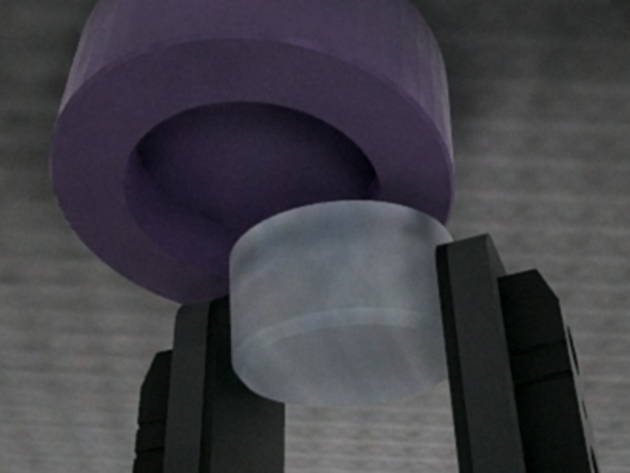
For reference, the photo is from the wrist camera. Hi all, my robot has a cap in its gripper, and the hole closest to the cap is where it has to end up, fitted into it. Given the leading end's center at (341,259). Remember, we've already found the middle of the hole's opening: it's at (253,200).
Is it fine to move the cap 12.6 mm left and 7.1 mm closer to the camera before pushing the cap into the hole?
No. Tilt the cap's tail end 6° left and 12° closer to the camera, pivoting on its leading end. Then make that move, and slide it straight in.
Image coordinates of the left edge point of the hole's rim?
(123,192)
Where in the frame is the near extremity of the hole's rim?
(253,101)
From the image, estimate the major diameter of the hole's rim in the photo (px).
260
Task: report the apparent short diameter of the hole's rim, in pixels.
178
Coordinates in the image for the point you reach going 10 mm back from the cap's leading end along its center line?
(347,324)
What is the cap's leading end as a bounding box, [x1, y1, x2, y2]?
[229, 200, 452, 307]
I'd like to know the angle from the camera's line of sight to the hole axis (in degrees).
47
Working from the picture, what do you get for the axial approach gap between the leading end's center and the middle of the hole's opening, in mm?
3.4
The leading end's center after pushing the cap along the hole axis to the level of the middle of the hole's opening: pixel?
(342,241)
